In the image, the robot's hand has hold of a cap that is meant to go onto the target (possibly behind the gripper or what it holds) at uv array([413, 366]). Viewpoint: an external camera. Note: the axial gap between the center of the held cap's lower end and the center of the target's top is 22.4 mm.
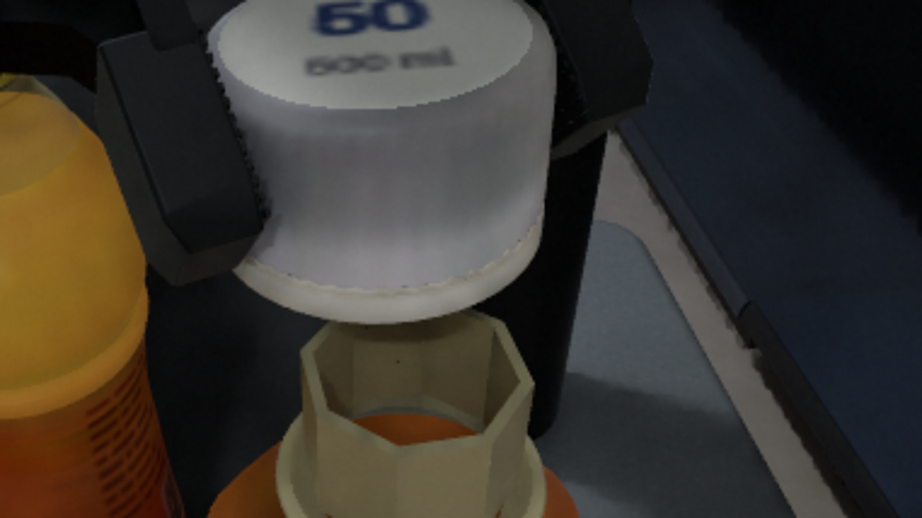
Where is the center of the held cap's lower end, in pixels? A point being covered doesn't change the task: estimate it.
(375, 217)
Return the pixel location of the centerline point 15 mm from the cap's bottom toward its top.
(373, 87)
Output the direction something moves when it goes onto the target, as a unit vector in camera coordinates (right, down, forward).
[0.07, 0.79, 0.60]
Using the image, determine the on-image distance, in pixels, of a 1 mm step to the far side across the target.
6.3
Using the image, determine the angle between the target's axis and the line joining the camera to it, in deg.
44.3
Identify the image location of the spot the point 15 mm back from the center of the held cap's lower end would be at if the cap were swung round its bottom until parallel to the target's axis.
(377, 88)
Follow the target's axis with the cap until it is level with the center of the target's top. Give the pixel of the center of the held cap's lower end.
(373, 372)
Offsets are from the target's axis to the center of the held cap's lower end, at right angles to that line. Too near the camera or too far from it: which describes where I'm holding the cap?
Too near the camera.
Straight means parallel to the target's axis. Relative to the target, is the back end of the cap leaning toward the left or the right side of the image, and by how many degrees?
Toward the left side, 1.7 degrees
